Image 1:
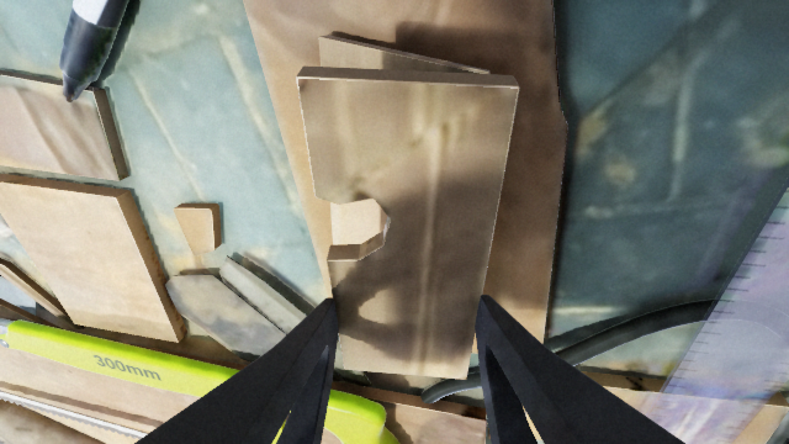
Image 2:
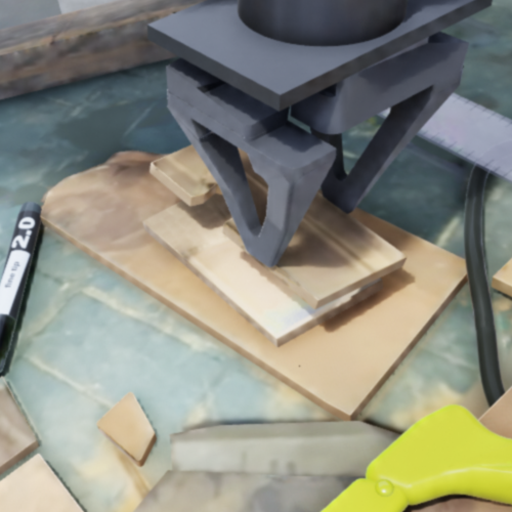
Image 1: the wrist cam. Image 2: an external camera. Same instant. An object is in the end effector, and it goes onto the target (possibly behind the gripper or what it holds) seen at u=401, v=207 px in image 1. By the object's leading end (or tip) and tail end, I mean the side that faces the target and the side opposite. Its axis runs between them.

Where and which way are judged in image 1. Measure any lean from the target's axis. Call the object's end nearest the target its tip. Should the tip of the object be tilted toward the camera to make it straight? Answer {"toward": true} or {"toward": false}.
{"toward": false}

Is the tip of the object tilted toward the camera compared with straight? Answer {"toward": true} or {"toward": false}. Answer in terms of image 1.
{"toward": true}

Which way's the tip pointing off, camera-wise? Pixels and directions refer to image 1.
Toward the camera.

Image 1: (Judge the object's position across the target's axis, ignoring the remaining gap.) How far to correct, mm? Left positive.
7.4 mm

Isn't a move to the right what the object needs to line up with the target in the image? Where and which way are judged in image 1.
No

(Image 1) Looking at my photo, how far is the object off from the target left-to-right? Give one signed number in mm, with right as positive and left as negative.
+7.4 mm

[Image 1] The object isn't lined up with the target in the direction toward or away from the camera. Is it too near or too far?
Too far

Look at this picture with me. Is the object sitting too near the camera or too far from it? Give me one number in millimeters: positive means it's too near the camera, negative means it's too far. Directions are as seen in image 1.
-4.0 mm

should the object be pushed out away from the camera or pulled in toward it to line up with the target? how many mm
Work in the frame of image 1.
pulled in toward the camera, 4.0 mm

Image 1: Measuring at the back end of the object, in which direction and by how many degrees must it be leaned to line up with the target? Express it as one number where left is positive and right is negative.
+11°

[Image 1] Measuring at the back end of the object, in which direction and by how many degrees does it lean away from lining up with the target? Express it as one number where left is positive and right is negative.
-11°

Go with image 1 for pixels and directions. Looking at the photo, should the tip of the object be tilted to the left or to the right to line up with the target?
To the right.
